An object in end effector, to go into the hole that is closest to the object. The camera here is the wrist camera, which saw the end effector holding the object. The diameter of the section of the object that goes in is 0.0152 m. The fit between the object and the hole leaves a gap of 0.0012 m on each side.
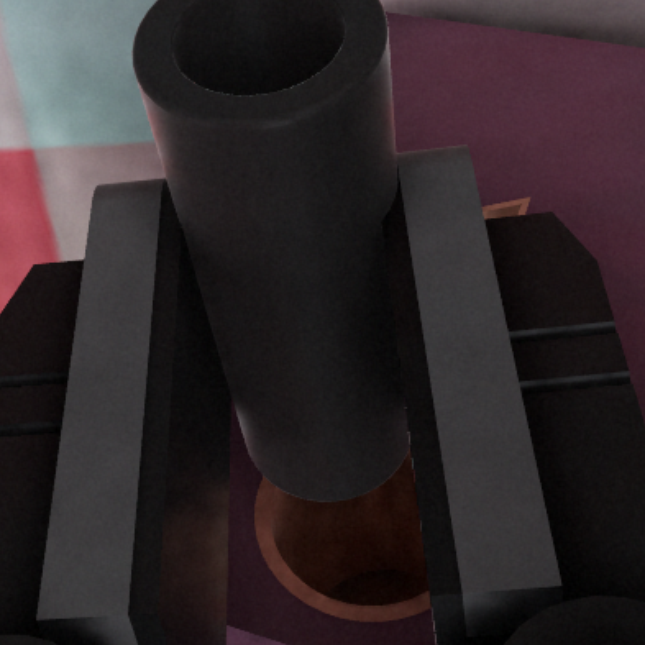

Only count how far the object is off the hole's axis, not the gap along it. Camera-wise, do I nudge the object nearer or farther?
nearer

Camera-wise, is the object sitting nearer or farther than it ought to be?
farther

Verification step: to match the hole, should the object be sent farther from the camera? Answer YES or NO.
NO

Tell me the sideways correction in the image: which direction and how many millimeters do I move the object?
Right, 2 mm

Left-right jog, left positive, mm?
-2 mm
